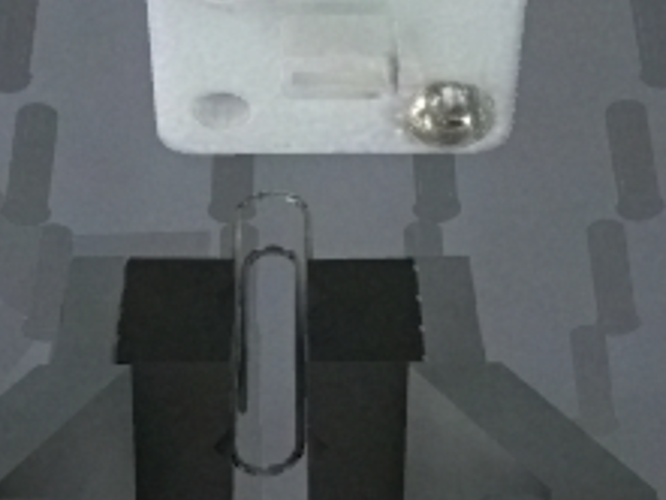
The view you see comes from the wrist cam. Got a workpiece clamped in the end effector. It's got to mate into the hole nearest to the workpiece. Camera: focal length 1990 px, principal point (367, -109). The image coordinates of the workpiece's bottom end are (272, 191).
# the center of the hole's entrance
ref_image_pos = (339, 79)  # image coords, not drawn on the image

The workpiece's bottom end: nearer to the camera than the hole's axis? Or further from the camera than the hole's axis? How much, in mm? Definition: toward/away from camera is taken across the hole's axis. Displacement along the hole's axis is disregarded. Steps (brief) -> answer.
Leading end at (272, 191), hole at (339, 79)
Gap along the axis ≈ 16.3 mm
Pushed straight in, it lands at (273, 66)
Its miss has a component of 13.9 px nearer to the camera
Scale that way ≈ 6.32 px/mm
Offset = 13.9 / 6.32 = 2.2 mm
So: nearer, 2.2 mm
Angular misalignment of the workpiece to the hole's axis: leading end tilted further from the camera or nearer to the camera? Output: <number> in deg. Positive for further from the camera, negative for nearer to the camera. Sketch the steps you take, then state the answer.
Leading end at (272, 191)
30 mm back along its center line: (271, 432)
If it were straight, that would be at (270, 466)
The difference has a component of 29.5 px nearer to the camera
At about 6.13 px/mm, that's 29.5 / 6.13 = 4.8 mm
Its tail end leans asin(4.8 / 30) = 9° that way, so its leading end points further from the camera
So: 9
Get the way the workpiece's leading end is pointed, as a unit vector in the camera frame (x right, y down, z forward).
[-0.04, -0.56, 0.82]
